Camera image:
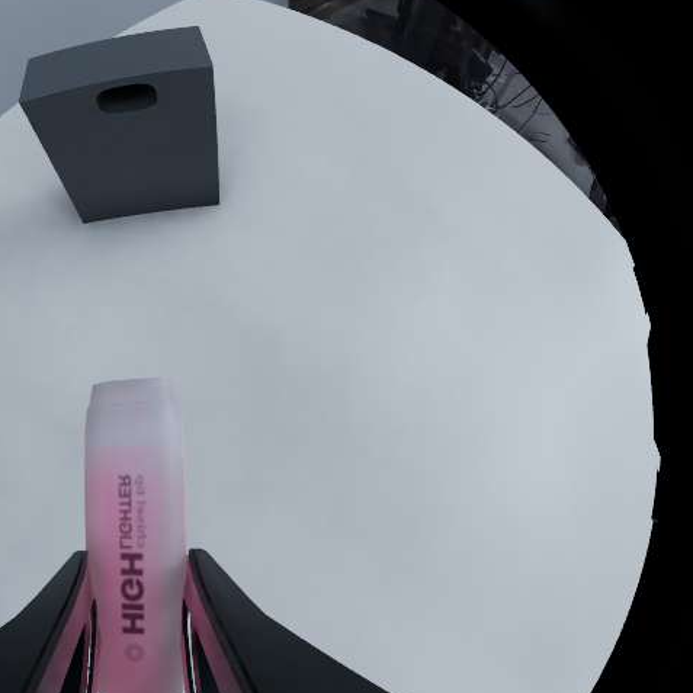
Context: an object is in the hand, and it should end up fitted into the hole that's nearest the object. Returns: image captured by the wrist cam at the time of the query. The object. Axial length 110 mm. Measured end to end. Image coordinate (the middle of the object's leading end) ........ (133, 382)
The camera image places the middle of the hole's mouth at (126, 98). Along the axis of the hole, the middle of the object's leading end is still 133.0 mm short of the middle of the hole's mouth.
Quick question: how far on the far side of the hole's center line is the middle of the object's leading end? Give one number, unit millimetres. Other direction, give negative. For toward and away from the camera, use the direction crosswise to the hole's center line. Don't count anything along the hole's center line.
-15.7
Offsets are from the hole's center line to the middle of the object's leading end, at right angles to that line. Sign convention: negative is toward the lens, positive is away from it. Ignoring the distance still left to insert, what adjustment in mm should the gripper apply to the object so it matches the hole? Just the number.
15.7
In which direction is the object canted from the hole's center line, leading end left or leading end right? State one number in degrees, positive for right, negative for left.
2
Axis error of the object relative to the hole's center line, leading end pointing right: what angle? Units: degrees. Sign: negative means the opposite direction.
2
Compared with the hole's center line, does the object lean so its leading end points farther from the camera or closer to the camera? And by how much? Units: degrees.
2° closer
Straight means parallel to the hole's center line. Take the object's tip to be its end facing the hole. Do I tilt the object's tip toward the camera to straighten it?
No.
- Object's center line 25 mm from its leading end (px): (135, 483)
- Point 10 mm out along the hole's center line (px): (127, 111)
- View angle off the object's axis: 78°
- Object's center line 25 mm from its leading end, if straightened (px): (138, 483)
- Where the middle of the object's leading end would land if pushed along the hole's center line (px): (118, 71)
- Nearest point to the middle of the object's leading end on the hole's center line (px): (144, 396)
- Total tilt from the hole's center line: 3°
